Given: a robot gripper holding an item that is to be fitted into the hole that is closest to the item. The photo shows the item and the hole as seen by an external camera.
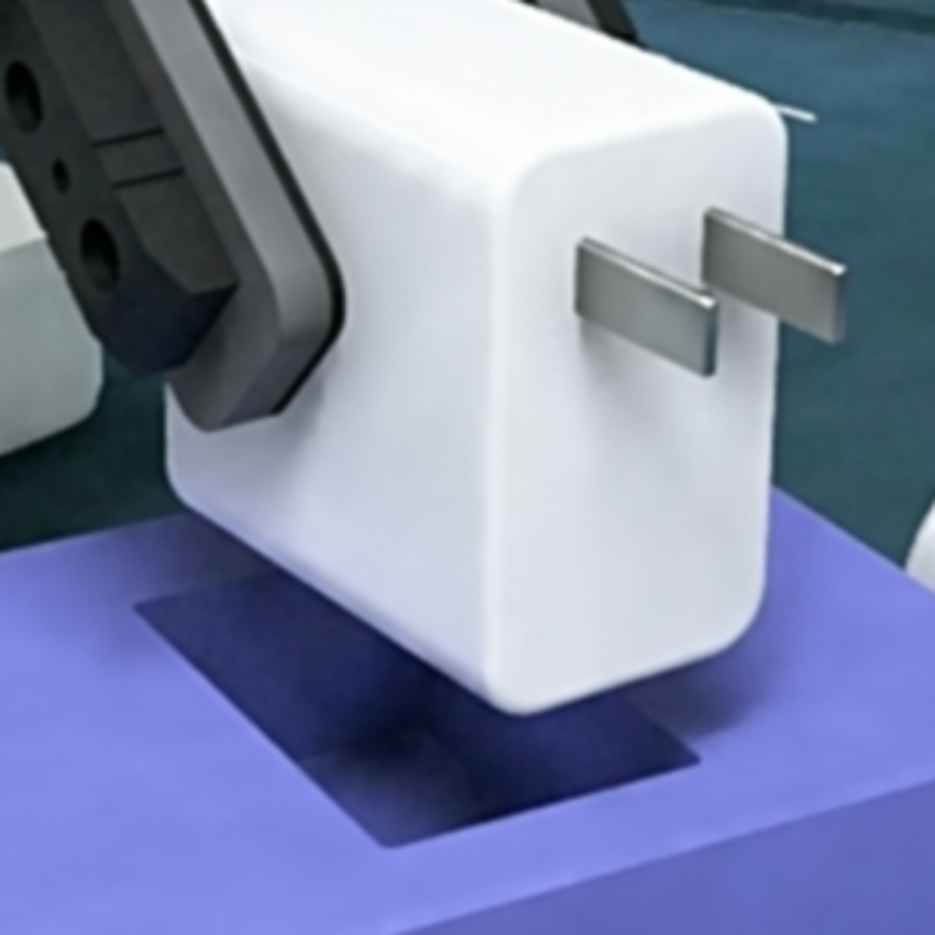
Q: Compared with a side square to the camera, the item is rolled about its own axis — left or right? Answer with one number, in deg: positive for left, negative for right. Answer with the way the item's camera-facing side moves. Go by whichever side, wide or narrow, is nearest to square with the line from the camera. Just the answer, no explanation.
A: -35.8

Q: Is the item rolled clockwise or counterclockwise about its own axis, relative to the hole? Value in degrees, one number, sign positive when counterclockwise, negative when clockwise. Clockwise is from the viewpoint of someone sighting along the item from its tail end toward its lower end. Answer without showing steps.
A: 6.8

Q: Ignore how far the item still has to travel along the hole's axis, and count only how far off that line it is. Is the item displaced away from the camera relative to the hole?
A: No

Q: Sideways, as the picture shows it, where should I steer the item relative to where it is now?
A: Further left

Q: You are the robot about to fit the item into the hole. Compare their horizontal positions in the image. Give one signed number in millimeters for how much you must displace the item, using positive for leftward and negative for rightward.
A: +5 mm

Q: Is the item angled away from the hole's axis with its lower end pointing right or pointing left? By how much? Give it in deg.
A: left, 0.9 degrees
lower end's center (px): [454, 578]
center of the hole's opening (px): [404, 679]
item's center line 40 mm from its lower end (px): [460, 148]
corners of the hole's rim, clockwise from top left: [127, 604], [420, 536], [707, 762], [385, 851]
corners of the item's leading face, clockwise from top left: [180, 513], [412, 450], [751, 647], [504, 728]
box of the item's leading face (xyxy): [180, 450, 751, 728]
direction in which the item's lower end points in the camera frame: [-0.01, 0.92, 0.40]
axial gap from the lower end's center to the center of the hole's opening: 0.011 m
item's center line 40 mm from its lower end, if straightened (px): [453, 148]
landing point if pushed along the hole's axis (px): [454, 688]
